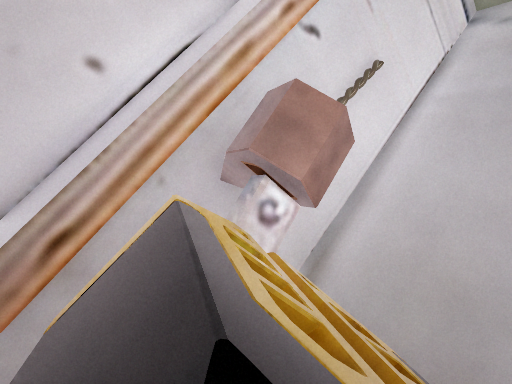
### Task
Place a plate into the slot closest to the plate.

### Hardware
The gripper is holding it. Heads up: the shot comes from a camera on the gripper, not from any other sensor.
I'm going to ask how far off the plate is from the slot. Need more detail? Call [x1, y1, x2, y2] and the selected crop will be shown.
[200, 90, 380, 270]
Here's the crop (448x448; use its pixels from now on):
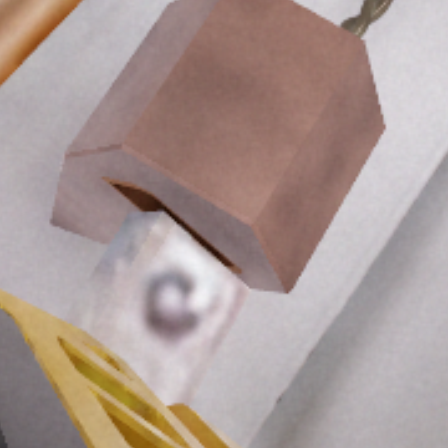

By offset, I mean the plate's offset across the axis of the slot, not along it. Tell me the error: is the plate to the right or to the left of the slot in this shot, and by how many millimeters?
To the right, 4 millimeters

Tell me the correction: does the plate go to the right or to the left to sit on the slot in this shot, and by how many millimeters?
To the left, 4 millimeters

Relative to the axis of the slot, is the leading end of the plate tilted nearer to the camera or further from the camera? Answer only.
further

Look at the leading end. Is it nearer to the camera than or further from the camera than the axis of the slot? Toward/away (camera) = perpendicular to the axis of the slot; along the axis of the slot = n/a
nearer

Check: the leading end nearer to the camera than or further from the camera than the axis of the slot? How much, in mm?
11 mm nearer
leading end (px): (196, 246)
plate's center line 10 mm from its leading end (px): (154, 320)
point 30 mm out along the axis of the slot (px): (43, 428)
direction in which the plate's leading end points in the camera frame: [0.48, -0.82, 0.31]

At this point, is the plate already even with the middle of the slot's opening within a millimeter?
no
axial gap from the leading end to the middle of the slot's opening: 4 mm
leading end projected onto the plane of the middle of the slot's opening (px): (214, 218)
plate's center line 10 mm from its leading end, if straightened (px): (151, 319)
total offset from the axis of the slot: 11 mm
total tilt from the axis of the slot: 4°
